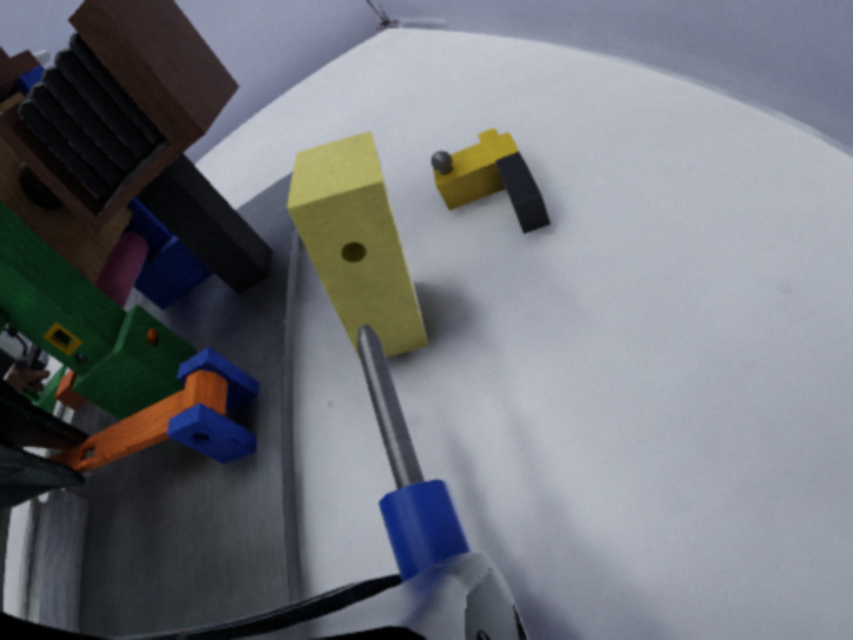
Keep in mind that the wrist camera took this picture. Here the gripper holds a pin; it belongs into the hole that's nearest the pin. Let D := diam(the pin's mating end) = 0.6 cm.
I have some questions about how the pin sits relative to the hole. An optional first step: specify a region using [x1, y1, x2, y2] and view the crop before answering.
[280, 220, 560, 500]
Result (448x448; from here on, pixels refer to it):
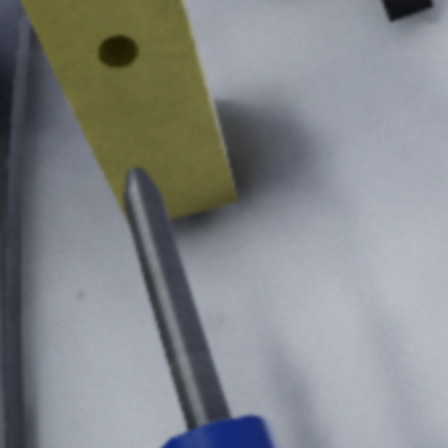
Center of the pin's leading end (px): (135, 171)
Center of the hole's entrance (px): (118, 52)
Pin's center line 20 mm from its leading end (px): (166, 281)
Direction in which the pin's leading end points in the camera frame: [-0.30, -0.78, 0.55]
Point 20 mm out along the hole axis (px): (125, 130)
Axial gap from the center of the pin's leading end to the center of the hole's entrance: 23 mm
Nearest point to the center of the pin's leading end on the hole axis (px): (127, 145)
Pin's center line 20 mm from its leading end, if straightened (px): (148, 276)
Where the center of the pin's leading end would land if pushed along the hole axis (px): (124, 77)

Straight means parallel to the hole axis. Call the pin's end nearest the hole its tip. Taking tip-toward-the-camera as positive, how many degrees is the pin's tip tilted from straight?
7 degrees

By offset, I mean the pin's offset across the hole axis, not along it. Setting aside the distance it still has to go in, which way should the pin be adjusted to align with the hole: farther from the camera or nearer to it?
Nearer
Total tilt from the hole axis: 10°
